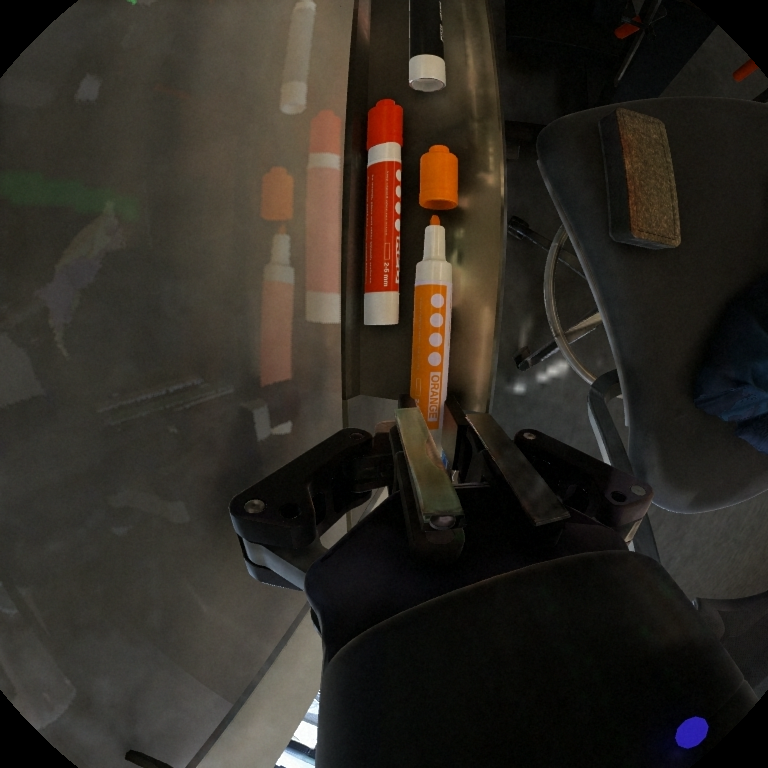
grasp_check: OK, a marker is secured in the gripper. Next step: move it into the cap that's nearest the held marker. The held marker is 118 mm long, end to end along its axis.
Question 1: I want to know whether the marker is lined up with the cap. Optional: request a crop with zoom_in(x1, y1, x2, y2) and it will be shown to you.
zoom_in(370, 190, 470, 290)
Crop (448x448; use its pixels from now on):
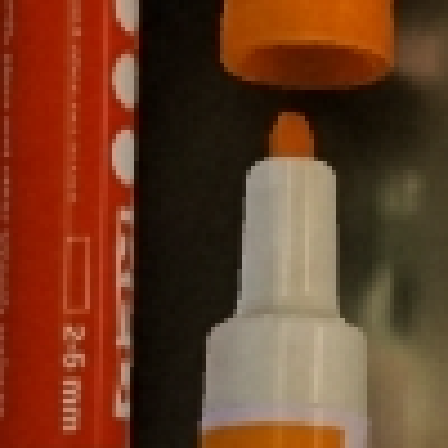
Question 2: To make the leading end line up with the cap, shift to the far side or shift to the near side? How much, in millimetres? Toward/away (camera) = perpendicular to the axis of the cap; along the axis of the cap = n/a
near side, 4.3 mm
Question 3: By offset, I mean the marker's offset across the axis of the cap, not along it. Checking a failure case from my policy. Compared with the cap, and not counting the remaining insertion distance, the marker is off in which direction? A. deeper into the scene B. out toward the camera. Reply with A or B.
A
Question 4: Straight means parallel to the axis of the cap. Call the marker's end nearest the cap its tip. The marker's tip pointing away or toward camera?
away
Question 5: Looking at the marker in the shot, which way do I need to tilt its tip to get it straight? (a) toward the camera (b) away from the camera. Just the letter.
a
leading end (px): (292, 115)
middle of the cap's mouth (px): (307, 65)
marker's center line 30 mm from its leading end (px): (291, 381)
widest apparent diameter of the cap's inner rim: 133 px
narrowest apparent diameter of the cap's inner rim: 39 px
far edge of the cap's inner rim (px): (306, 84)
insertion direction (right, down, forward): [0.03, -0.97, -0.22]
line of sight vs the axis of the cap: 72 degrees
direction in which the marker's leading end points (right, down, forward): [0.03, -0.99, -0.12]
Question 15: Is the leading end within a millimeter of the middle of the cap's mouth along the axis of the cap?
no
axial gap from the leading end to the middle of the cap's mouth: 4.5 mm
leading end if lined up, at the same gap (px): (306, 105)
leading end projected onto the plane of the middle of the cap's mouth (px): (292, 77)
